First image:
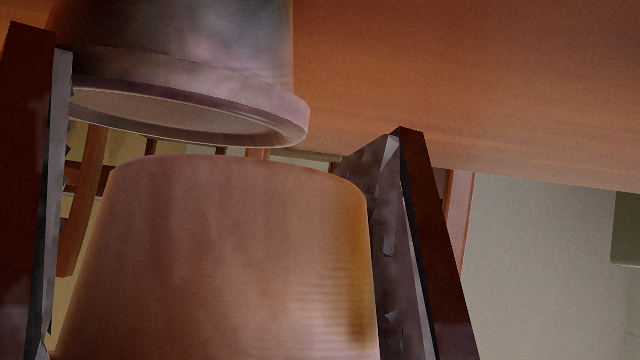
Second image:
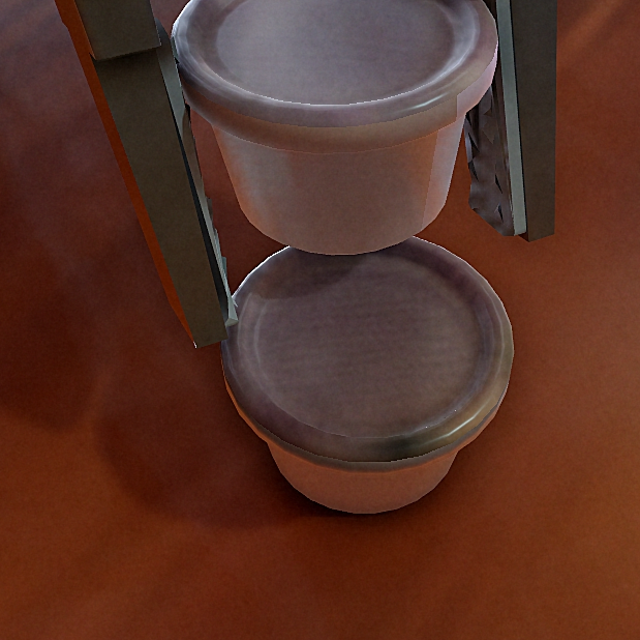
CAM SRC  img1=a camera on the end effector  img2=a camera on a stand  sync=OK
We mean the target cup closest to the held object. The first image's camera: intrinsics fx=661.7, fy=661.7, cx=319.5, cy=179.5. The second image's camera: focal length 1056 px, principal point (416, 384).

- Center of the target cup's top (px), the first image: (163, 121)
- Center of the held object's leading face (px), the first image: (241, 182)
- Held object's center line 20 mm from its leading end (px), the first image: (223, 353)
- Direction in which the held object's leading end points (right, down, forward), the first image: [0.08, -0.98, 0.20]
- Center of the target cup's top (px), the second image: (368, 332)
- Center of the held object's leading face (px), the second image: (343, 189)
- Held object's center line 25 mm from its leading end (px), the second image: (334, 30)
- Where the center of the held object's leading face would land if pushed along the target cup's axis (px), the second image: (343, 229)
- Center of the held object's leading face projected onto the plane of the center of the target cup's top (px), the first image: (250, 116)

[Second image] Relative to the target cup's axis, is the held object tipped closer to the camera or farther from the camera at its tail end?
Farther

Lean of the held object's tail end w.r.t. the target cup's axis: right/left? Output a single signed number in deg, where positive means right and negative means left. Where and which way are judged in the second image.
-3.2

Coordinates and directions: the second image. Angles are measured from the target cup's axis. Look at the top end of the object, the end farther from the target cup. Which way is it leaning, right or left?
Left

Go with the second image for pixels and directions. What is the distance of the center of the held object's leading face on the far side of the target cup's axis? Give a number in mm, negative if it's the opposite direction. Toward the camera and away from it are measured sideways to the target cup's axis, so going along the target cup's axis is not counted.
19.4

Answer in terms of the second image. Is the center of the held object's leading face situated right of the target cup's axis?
No

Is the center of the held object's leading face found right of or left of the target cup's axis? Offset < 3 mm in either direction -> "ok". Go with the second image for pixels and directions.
Left
